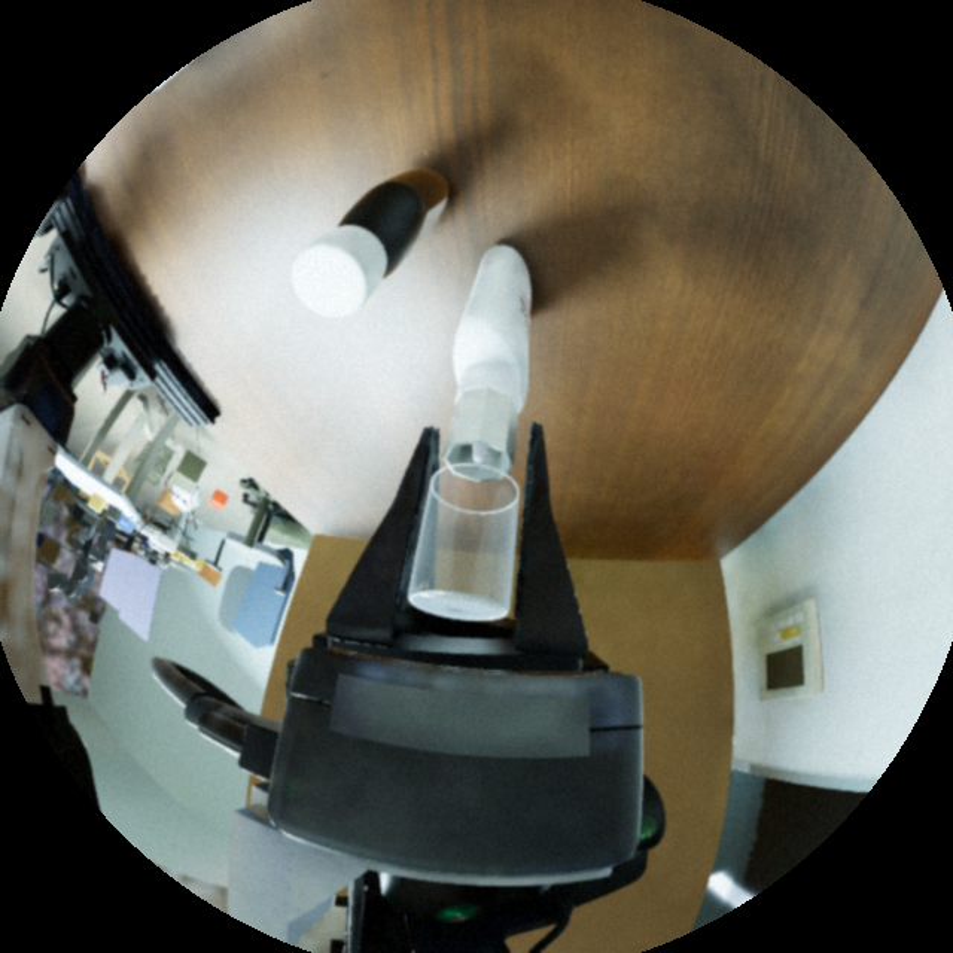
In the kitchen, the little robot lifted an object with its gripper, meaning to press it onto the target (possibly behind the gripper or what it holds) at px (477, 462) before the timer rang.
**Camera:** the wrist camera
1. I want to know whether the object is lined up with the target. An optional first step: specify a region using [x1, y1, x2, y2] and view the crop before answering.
[380, 440, 630, 690]
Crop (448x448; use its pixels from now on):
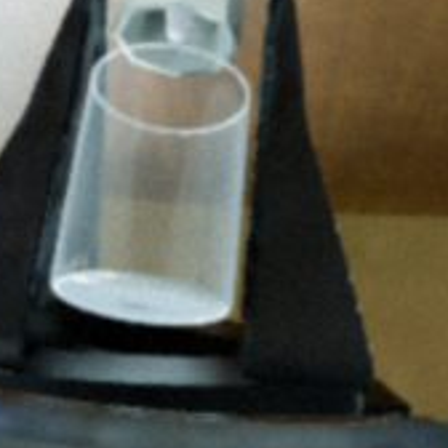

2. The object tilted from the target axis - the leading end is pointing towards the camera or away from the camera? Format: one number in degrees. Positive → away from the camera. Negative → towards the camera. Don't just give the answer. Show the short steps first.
If it were straight, the object would be seen about 60° from end-on
It's seen about 57° from end-on
Its rear end leans 60 - 57 = 3° towards the camera, so its leading end points away from the camera
Answer: 3

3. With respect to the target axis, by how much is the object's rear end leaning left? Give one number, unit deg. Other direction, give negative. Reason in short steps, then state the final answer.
Leading end at (170, 91)
30 mm back along its center line: (149, 238)
If it were straight, that would be at (146, 240)
The difference has a component of 2.2 px right
At about 5.88 px/mm, that's 2.2 / 5.88 = 0.4 mm
Its rear end leans asin(0.4 / 30) = 1° that way, so its leading end points left
Answer: -1

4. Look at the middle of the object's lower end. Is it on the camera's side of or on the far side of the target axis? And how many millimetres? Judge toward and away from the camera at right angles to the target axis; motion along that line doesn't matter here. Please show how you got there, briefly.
Leading end at (170, 91), target at (175, 42)
Gap along the axis ≈ 10.0 mm
Pushed straight on, it lands at (176, 48)
Its miss has a component of 6.4 px away from the camera
Scale that way ≈ 2.84 px/mm
Offset = 6.4 / 2.84 = 2.3 mm
Answer: 2.3 mm to the far side
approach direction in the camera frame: [0.13, -0.83, 0.54]
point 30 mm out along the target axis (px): (153, 182)
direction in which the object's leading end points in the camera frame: [0.12, -0.81, 0.57]
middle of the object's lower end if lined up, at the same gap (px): (168, 85)
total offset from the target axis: 2.3 mm
